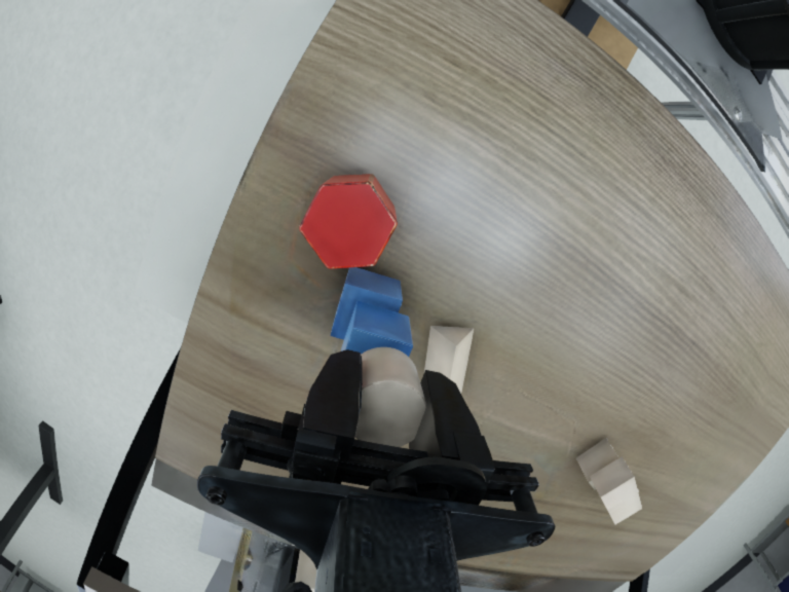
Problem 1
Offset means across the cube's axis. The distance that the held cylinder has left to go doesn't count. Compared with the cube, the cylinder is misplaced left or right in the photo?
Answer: Right
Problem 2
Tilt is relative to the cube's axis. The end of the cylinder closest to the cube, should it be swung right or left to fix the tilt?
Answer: It should be swung right.
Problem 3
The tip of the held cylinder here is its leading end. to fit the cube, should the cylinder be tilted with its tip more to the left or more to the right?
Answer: right
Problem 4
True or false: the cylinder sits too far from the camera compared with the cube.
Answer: True
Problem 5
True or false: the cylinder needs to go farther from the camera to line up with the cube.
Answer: False
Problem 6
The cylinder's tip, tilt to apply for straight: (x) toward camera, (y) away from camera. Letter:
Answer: x
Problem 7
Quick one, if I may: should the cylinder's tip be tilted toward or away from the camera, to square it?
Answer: Toward
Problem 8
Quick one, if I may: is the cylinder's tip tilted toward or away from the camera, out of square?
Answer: Away
